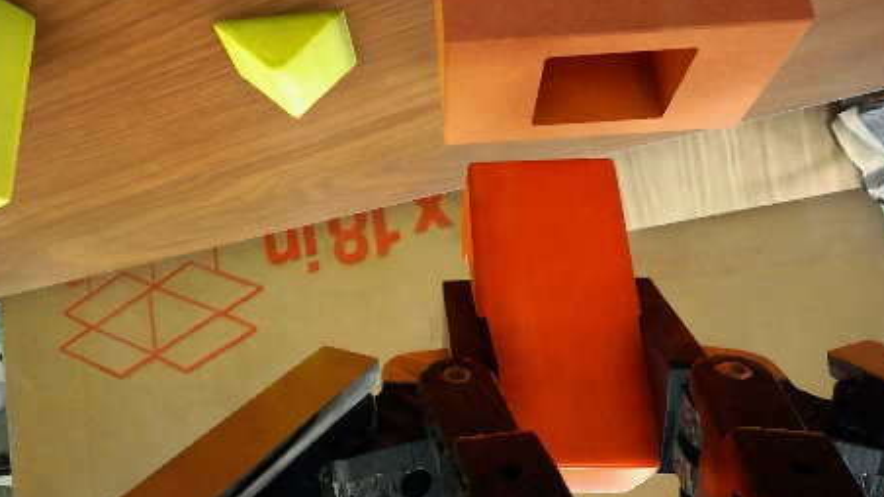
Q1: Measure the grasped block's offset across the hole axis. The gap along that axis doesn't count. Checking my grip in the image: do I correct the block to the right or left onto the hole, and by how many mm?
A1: Right, 19 mm
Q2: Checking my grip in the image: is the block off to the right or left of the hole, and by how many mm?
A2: Left, 19 mm
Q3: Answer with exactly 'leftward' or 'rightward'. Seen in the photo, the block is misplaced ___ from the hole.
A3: leftward
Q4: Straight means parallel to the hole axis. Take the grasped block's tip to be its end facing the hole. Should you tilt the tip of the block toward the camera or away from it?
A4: toward
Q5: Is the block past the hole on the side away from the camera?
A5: No
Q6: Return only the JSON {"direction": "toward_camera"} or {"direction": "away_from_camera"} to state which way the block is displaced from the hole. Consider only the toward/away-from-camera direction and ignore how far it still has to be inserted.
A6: {"direction": "toward_camera"}
